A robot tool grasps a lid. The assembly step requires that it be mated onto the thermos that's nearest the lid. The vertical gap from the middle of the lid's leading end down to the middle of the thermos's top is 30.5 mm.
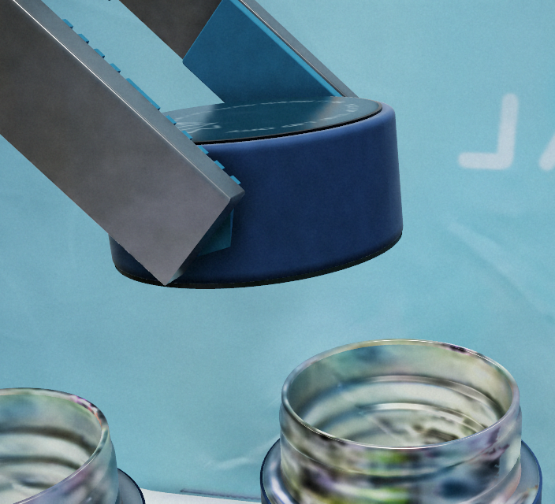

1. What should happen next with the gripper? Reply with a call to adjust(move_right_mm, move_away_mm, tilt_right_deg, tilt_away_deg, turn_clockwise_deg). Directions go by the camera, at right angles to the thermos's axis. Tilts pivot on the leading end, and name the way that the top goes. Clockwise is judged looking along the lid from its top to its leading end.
adjust(29.8, -12.0, 4, -3, 0)
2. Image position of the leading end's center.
(259,241)
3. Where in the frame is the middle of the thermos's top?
(399,386)
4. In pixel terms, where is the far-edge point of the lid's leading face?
(267,207)
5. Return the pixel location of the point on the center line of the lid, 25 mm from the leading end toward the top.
(246,129)
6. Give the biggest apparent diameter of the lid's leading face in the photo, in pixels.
291 px
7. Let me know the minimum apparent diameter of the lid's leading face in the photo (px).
77 px
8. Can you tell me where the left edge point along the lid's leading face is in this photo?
(116,254)
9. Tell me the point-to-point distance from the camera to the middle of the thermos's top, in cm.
20.6 cm
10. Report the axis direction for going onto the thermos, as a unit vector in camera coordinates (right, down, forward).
[0.02, 0.95, 0.33]
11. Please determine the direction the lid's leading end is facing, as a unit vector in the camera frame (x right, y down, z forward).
[0.08, 0.96, 0.28]
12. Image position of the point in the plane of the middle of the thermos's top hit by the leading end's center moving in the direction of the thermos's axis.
(266,366)
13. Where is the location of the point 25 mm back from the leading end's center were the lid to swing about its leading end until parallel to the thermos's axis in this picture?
(253,129)
